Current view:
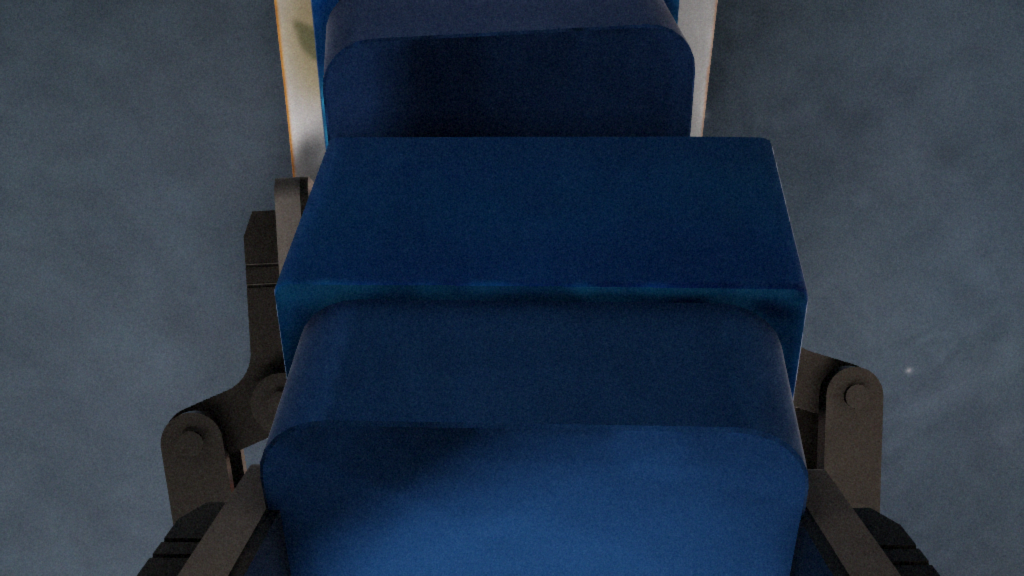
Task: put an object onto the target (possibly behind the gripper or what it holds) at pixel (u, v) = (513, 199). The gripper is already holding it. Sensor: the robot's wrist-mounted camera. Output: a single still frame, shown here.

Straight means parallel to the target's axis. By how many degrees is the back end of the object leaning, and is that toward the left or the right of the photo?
9°, toward the left.
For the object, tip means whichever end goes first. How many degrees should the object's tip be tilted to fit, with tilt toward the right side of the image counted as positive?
-9°
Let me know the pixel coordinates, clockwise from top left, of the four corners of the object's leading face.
[325, 135], [773, 136], [736, 473], [366, 466]
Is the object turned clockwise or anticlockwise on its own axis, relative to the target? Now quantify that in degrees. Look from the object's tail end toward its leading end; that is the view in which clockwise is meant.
anticlockwise, 1°
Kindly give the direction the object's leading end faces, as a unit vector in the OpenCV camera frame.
[0.05, -0.57, 0.82]
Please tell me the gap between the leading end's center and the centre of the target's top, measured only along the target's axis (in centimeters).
2.12 cm
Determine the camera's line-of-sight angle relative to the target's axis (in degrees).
30°
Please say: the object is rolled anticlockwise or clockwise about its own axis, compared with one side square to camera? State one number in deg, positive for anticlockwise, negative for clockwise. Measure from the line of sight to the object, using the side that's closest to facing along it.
3
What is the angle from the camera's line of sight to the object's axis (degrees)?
36°
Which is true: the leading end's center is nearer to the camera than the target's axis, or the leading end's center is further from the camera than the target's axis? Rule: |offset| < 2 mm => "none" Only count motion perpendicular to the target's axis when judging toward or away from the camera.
further
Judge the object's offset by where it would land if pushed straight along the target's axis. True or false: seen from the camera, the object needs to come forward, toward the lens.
True
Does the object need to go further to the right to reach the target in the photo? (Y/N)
N
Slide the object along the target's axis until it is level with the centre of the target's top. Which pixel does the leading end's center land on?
[533, 247]
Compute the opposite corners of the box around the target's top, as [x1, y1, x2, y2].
[315, 20, 700, 354]
